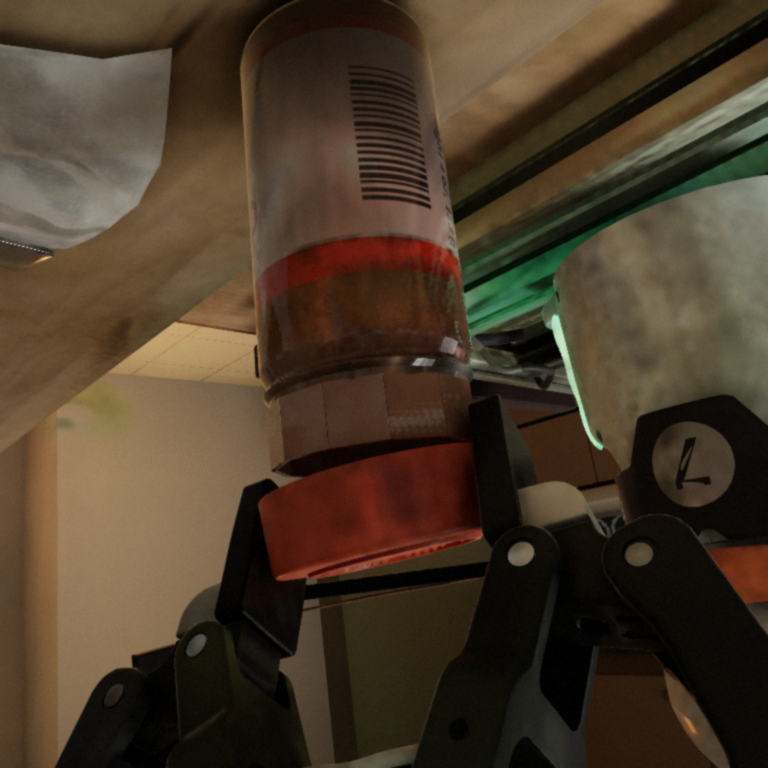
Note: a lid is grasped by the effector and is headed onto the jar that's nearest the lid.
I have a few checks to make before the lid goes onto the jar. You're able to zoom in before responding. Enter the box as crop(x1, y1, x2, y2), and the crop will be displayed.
crop(230, 350, 600, 720)
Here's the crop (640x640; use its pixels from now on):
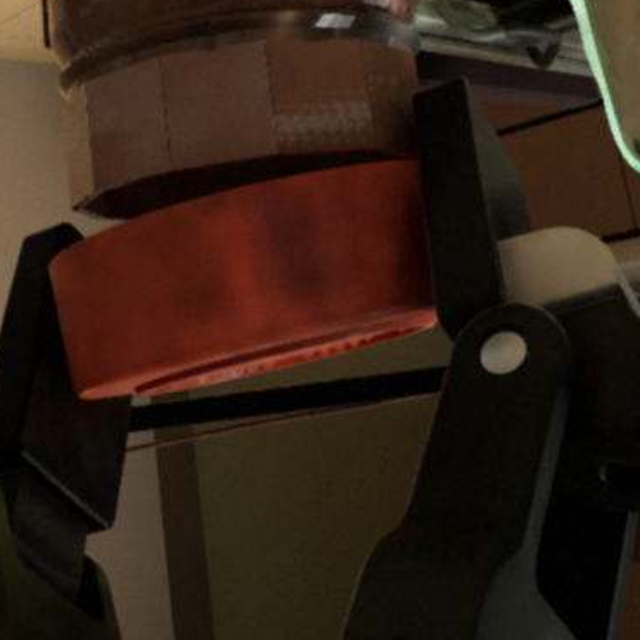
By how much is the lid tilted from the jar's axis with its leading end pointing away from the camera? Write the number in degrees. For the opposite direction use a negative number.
2
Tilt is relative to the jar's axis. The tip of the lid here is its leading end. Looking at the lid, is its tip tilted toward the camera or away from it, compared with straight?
away
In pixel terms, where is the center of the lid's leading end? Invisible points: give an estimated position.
(258, 222)
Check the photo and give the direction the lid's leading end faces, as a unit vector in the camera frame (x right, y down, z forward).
[-0.23, -0.93, 0.28]
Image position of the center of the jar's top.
(255, 189)
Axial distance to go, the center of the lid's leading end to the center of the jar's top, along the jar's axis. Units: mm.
5.0 mm
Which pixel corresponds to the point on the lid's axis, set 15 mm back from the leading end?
(284, 333)
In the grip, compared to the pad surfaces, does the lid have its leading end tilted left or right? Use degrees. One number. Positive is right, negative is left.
2
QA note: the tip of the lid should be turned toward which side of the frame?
Right
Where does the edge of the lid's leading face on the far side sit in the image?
(262, 250)
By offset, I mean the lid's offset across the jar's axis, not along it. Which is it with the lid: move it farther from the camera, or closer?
Move it farther from the camera, 3.8 mm.
